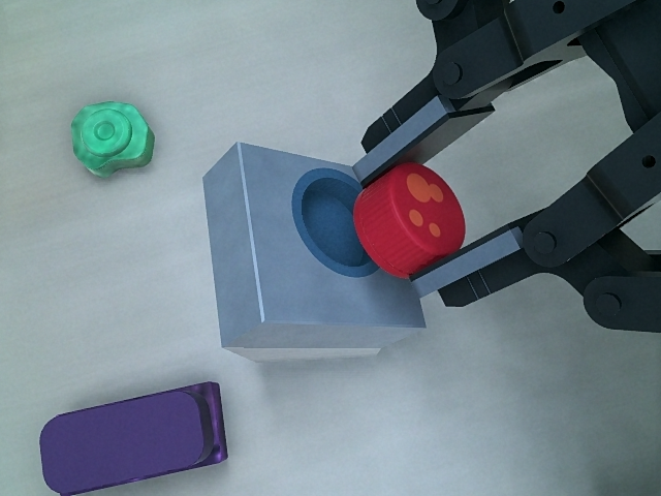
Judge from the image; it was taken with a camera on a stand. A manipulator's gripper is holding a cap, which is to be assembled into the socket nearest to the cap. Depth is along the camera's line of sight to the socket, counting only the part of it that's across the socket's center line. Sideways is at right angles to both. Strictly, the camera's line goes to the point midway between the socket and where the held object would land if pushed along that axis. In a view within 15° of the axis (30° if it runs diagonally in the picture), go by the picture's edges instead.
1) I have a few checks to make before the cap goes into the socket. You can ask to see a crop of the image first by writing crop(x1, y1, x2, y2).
crop(200, 100, 560, 460)
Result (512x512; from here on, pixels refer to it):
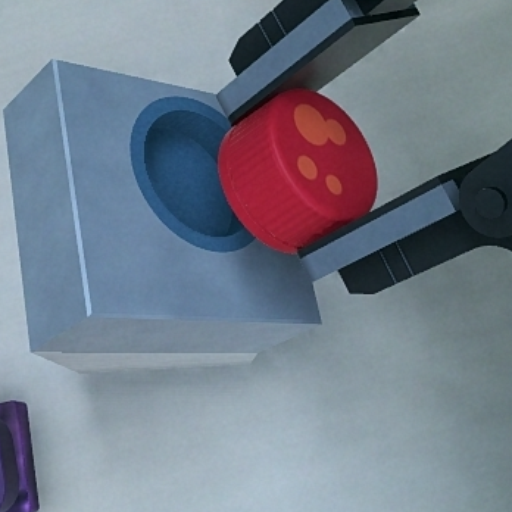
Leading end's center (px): [274, 186]
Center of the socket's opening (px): [202, 172]
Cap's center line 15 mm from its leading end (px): [325, 154]
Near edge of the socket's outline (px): [159, 199]
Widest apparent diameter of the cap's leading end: 145 px
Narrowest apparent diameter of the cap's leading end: 91 px
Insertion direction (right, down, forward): [-0.58, 0.39, 0.71]
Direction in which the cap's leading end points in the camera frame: [-0.59, 0.40, 0.70]
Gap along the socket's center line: 27.3 mm
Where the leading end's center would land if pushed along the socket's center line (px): [194, 237]
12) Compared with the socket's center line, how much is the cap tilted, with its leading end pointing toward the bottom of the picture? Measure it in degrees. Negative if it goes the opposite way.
0
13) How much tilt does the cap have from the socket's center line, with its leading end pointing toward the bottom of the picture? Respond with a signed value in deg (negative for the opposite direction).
0
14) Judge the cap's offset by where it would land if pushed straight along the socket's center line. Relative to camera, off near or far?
Near
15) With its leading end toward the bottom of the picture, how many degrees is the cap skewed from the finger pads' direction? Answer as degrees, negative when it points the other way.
0
